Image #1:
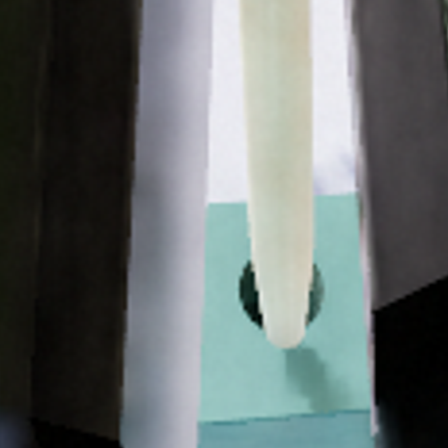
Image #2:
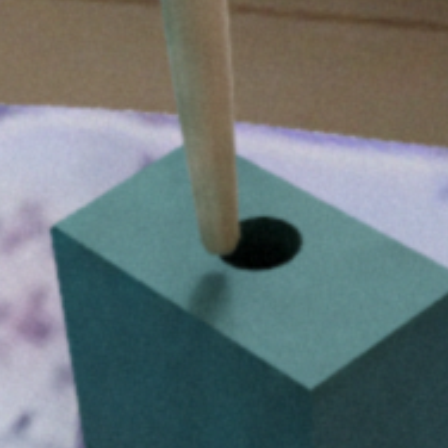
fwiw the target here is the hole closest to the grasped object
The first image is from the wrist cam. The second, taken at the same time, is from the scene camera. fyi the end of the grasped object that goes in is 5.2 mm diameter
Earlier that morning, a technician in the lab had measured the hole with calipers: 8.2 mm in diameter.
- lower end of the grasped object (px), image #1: [285, 332]
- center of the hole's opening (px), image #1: [281, 289]
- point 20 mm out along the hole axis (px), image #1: [302, 219]
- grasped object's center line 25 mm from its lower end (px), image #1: [282, 232]
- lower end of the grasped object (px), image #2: [220, 247]
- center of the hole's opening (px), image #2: [258, 243]
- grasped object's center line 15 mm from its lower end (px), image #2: [205, 108]
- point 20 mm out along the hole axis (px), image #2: [248, 69]
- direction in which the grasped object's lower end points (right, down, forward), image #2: [0.20, 0.77, 0.60]
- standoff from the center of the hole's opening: 0.2 cm
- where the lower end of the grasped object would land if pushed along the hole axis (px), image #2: [222, 264]
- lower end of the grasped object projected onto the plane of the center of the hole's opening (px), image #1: [283, 338]
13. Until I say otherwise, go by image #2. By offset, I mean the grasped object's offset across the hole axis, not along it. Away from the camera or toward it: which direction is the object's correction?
Away from the camera.
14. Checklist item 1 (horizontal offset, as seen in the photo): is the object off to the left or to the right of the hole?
Left
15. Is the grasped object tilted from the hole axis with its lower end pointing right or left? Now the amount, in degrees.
2° right
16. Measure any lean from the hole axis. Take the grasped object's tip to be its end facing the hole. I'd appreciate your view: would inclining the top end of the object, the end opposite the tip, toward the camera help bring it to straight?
Yes
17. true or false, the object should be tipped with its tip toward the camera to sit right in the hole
false
